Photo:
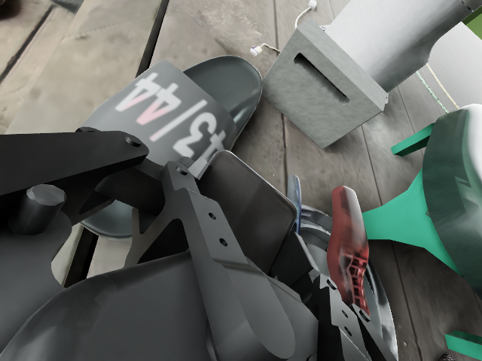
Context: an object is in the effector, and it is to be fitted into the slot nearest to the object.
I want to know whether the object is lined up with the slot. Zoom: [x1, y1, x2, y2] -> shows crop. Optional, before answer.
[170, 30, 440, 300]
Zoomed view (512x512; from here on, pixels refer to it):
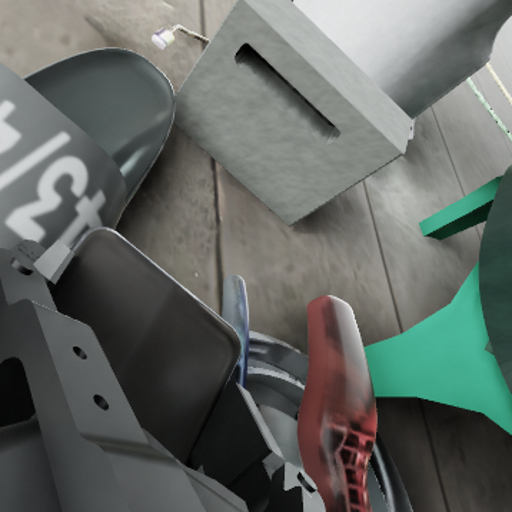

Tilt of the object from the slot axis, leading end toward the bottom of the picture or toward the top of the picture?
Up

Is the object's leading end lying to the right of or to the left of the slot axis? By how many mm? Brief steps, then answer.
Leading end at [173, 281], slot at [287, 96]
Gap along the axis ≈ 151.9 mm
Pushed straight in, it lands at [292, 97]
Its miss has a component of 5.3 px to the right
Scale that way ≈ 1.8 px/mm
Offset = 5.3 / 1.8 = 2.9 mm
Final answer: Right, 2.9 mm

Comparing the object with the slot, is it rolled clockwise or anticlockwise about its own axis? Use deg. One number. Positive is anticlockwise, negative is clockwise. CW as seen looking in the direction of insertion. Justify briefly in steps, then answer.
Across its leading end, its midline runs from [104, 225] to [236, 333]
Matched to the slot, that would run from [102, 227] to [240, 333]
So it's rolled about 4° clockwise
Final answer: -4

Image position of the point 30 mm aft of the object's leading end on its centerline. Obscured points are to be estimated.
[129, 351]

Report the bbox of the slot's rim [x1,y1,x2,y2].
[236, 43, 337, 144]

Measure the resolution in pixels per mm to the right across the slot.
1.8

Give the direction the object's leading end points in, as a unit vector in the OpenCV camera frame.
[0.52, -0.77, 0.37]

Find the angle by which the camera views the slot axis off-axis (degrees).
26°

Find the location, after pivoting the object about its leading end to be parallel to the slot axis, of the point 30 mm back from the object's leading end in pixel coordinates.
[131, 346]

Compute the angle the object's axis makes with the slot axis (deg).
10°
